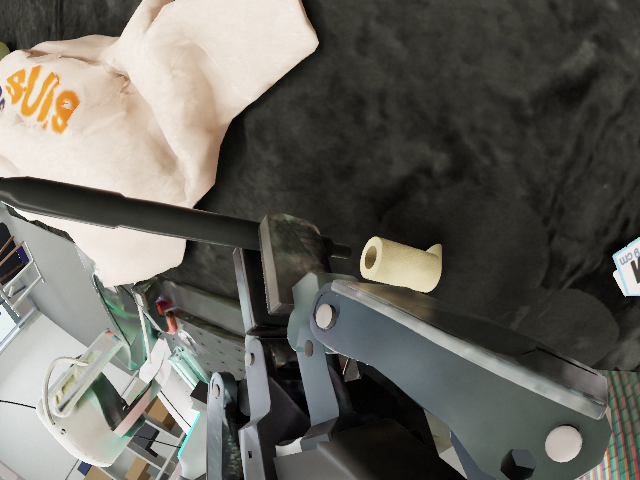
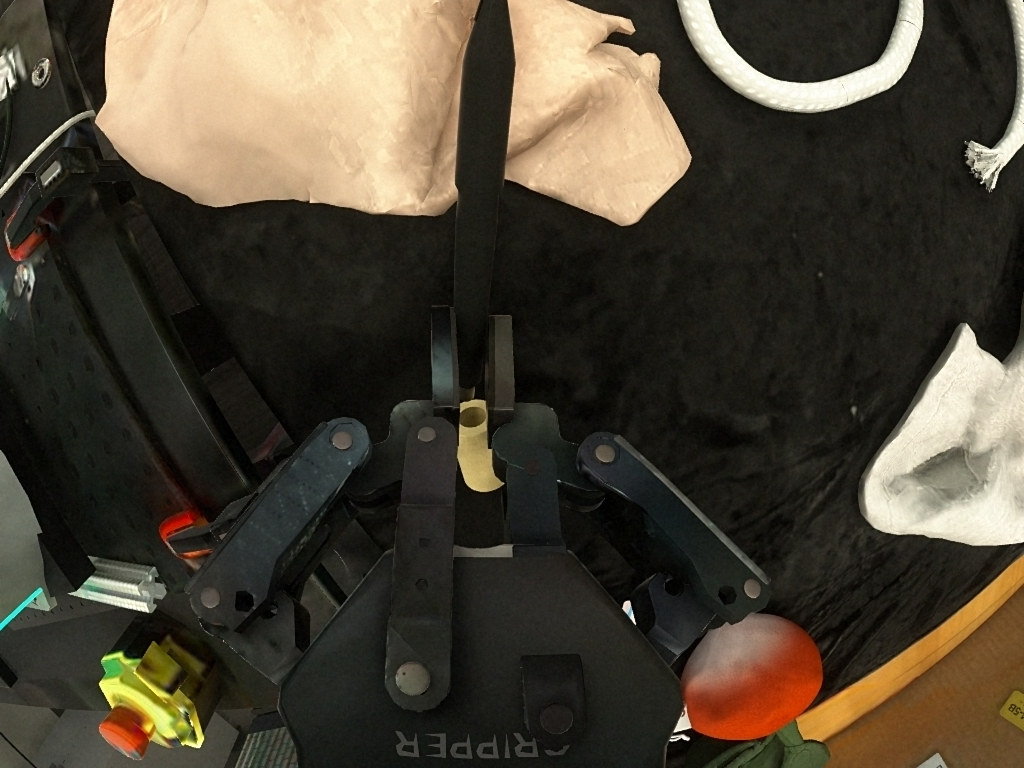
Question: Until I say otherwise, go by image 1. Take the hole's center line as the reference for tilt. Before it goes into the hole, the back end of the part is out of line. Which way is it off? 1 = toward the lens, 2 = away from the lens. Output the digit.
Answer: 1

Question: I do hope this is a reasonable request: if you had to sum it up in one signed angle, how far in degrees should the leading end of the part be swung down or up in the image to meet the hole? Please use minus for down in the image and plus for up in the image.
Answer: -4°

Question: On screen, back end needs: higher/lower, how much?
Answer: Higher, 4°

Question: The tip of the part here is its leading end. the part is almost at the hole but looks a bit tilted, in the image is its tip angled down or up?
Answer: its tip is angled up.
